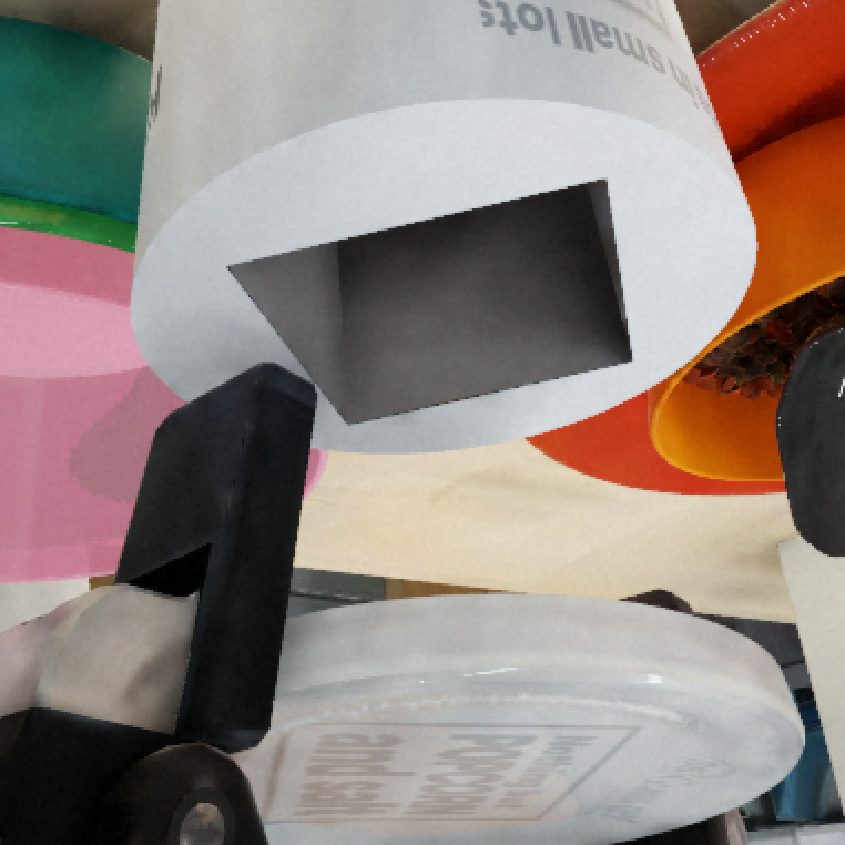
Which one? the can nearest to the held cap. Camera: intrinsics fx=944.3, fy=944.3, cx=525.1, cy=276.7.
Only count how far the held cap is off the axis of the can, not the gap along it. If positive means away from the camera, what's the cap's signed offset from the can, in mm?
+27.0 mm

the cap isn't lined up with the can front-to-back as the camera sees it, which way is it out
back, away from the camera

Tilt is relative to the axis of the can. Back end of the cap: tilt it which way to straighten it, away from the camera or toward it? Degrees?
Away from the camera, 7°

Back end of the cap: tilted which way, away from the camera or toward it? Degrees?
Toward the camera, 7°

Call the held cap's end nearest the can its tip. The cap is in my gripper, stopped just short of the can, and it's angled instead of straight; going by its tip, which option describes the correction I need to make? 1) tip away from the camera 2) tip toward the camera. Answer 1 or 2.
2

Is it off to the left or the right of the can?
left

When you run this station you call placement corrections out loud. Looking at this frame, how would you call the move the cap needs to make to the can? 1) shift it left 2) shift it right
2

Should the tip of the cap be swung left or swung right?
It should be swung left.

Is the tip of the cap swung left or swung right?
It's swung right.
